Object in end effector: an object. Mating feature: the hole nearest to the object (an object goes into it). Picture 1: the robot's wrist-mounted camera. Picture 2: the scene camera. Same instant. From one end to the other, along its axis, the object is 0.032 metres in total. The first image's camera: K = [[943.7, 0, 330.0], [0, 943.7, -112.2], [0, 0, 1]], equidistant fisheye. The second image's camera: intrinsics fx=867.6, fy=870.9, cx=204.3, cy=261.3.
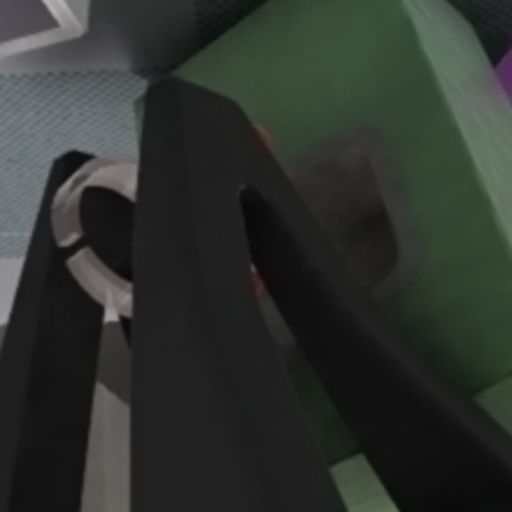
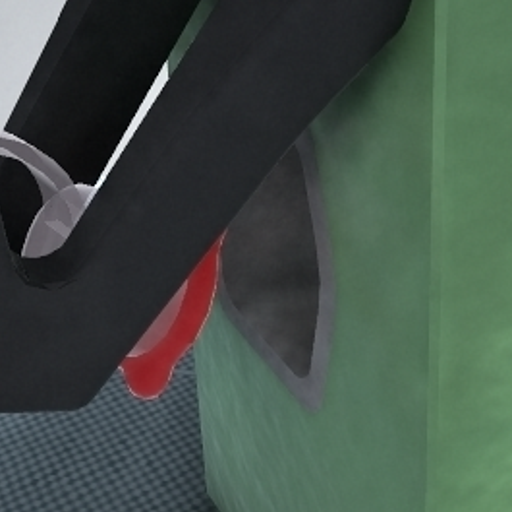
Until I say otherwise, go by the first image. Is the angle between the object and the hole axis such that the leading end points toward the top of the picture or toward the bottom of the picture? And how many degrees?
26° up
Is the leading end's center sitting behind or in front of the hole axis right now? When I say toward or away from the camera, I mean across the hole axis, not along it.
Behind
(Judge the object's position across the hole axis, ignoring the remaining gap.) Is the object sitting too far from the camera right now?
Yes
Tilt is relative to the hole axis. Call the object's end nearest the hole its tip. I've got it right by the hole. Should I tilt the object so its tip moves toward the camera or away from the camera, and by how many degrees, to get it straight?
Tip toward the camera, 16°
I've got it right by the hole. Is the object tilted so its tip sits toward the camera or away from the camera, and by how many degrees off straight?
Tip away from the camera, 16°
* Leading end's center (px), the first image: (246, 210)
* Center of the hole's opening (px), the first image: (312, 242)
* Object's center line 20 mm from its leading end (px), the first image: (144, 232)
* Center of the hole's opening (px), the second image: (262, 243)
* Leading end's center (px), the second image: (163, 281)
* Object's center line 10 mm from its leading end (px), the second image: (84, 264)
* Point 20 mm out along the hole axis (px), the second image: (91, 281)
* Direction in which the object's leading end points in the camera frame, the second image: [0.76, 0.19, 0.62]
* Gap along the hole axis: 0.0126 m
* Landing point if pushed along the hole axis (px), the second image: (268, 257)
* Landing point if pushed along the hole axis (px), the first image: (302, 240)
